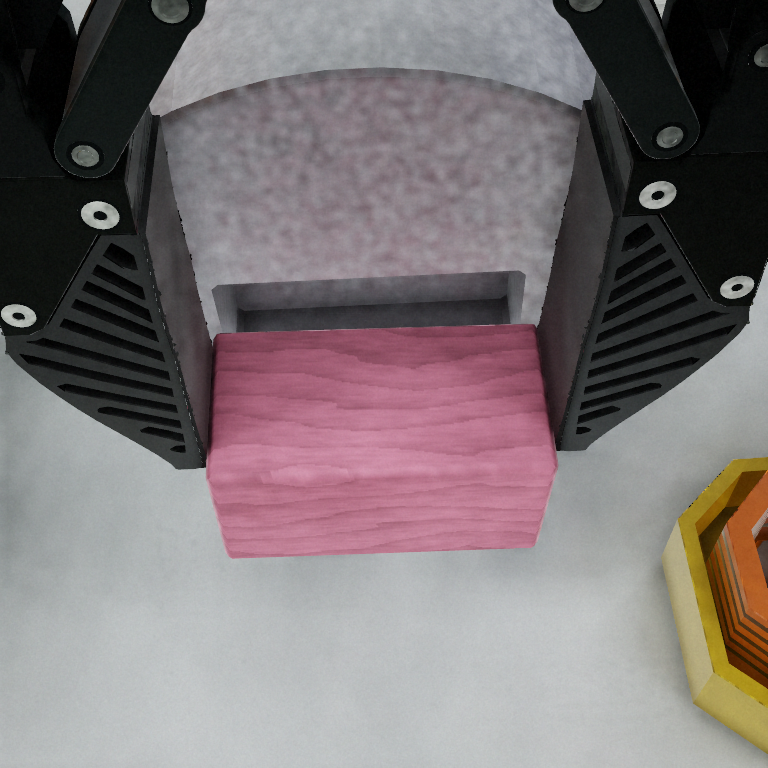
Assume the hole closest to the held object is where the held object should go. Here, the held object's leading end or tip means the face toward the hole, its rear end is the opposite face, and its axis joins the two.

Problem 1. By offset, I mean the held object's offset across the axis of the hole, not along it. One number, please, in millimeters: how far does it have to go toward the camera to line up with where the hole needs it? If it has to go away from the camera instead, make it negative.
-3.9 mm
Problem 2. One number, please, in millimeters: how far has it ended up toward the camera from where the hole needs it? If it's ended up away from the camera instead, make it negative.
+3.9 mm
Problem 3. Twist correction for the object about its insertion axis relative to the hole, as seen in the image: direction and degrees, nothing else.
counterclockwise 2°
